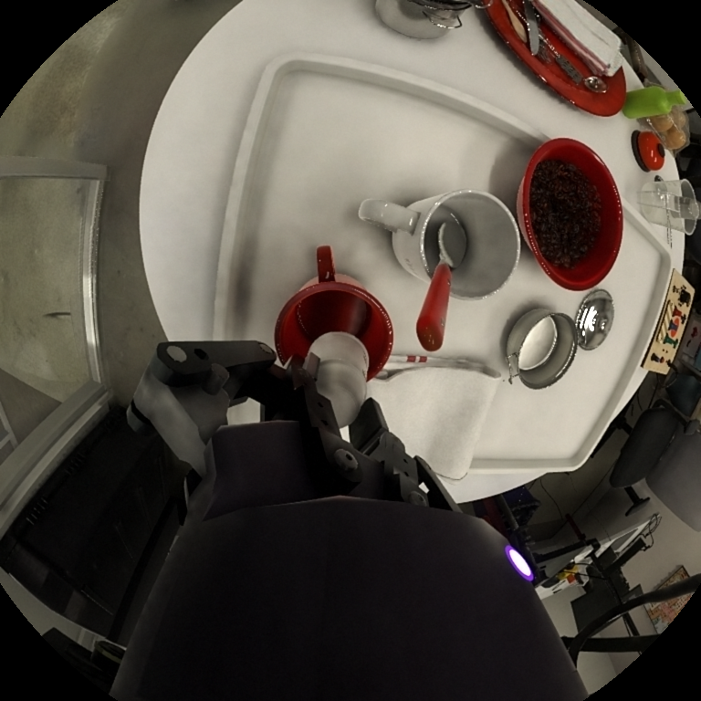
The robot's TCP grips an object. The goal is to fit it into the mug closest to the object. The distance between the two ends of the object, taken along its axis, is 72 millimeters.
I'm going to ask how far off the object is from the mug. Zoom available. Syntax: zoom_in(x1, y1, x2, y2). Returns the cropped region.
zoom_in(250, 240, 460, 450)
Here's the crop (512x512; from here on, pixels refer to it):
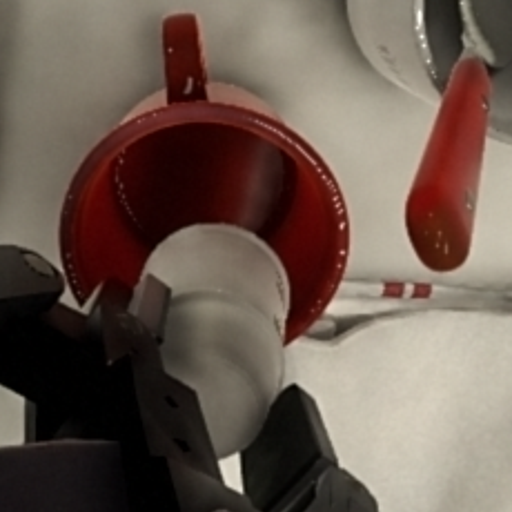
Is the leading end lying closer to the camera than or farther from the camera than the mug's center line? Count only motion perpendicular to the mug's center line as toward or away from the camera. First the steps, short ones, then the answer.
Leading end at [214, 294], mug at [204, 249]
Gap along the axis ≈ 10.3 mm
Pushed straight in, it lands at [213, 280]
Its miss has a component of 31.5 px farther from the camera
Scale that way ≈ 2.93 px/mm
Offset = 31.5 / 2.93 = 10.8 mm
Answer: Farther
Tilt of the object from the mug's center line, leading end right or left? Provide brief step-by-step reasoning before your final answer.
Leading end at [214, 294]
50 mm back along its center line: [204, 368]
If it were straight, that would be at [216, 385]
The difference has a component of 11.9 px left
At about 4.17 px/mm, that's 11.9 / 4.17 = 2.9 mm
Its rear end leans asin(2.9 / 50) = 3° that way, so its leading end points right
Answer: Right
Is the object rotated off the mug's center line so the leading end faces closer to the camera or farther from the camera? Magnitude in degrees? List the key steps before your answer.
If it were straight, the object would be seen about 26° from end-on
It's seen about 21° from end-on
Its rear end leans 26 - 21 = 5° closer to the camera, so its leading end points farther from the camera
Answer: Farther, 5°
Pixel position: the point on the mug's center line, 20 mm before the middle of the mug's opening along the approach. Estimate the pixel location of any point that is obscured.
[204, 275]
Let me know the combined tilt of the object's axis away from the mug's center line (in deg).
6°
